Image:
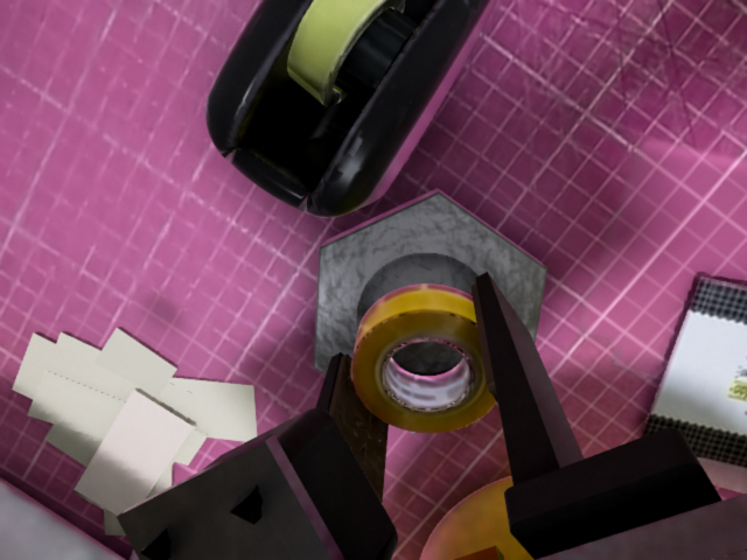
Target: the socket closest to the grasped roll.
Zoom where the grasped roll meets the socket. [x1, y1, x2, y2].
[310, 200, 580, 470]
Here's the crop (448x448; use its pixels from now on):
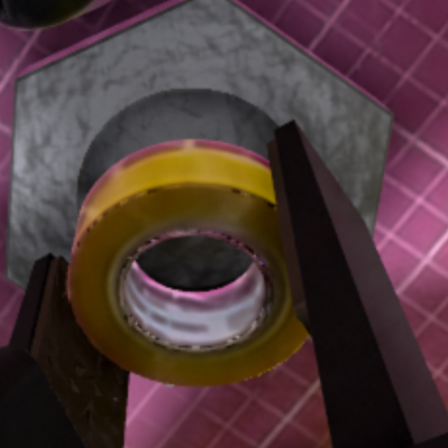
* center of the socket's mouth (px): [190, 200]
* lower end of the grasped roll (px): [193, 241]
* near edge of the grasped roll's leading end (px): [188, 138]
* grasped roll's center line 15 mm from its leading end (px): [194, 290]
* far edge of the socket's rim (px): [195, 305]
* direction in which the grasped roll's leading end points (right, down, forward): [0.09, -0.47, 0.88]
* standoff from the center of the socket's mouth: 14 mm
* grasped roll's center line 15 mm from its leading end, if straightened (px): [195, 272]
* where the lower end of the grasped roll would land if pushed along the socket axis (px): [192, 216]
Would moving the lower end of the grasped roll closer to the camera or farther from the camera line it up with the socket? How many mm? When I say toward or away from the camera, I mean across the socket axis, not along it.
closer, 4 mm
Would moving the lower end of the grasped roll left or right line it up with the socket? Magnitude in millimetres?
0 mm
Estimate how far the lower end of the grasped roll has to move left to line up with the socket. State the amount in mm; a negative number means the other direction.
0
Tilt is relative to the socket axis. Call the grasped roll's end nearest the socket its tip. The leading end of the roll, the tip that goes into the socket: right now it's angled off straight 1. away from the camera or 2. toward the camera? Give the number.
2
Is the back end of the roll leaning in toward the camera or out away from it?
away
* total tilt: 14°
